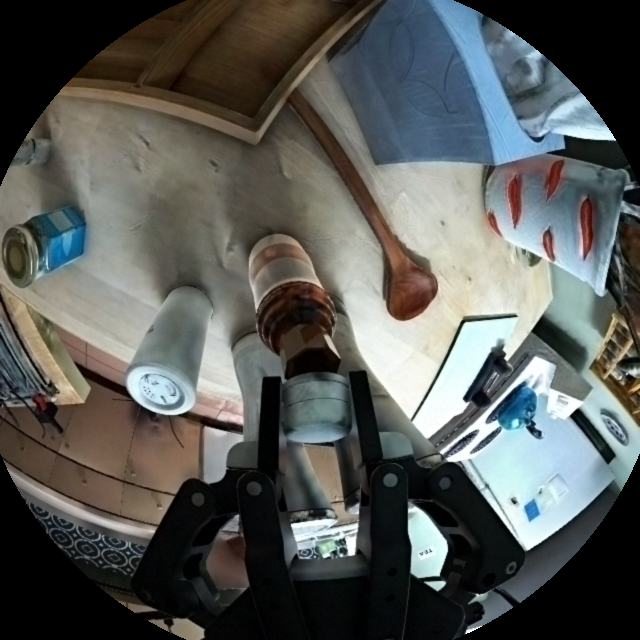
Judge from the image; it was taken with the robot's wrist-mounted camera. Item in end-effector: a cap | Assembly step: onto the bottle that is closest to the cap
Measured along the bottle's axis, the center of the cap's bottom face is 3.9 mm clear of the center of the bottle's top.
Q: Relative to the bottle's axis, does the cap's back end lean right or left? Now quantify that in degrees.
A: 13° left

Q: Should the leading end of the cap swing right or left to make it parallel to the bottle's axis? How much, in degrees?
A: 13° left

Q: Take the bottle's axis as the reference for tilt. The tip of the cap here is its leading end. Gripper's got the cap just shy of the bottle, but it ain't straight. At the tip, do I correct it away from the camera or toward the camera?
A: Away

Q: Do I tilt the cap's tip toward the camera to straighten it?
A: No.

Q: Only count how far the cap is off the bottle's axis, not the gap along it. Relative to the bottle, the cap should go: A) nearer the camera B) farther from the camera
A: A

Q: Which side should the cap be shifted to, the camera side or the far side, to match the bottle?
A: The camera side, 8.1 mm.

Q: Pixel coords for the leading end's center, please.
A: (315, 389)

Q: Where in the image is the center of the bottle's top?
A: (312, 369)

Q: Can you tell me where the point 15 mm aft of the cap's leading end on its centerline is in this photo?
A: (317, 422)

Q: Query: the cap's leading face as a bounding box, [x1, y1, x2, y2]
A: [280, 370, 350, 403]

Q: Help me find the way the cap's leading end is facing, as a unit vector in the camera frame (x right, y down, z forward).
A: [-0.06, -0.72, 0.69]

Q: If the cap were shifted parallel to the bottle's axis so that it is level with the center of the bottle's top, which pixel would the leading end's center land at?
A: (313, 382)
